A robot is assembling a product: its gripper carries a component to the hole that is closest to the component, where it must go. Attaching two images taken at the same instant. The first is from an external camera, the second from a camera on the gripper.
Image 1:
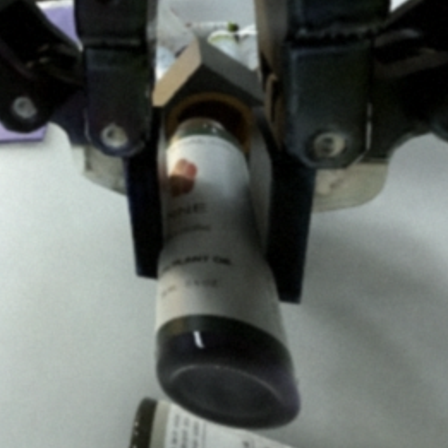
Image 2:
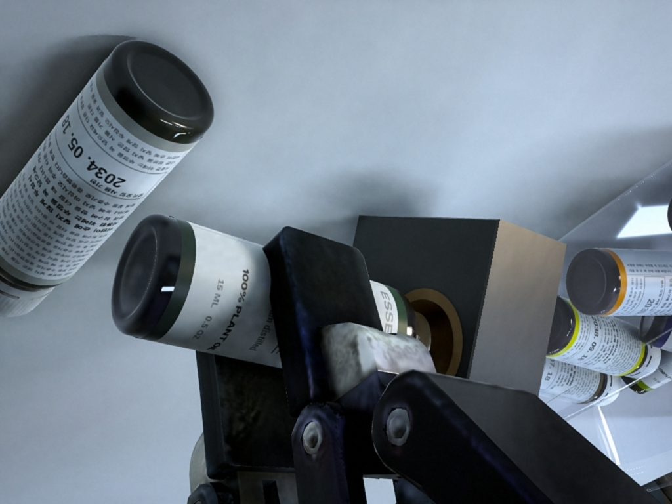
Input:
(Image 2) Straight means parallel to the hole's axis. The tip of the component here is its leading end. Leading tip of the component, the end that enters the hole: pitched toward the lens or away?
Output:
Toward the lens
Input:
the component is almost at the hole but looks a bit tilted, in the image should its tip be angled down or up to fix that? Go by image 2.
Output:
its tip should be angled up.
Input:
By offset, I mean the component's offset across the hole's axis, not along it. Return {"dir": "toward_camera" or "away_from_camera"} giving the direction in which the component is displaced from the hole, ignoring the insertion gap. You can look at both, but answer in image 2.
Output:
{"dir": "toward_camera"}
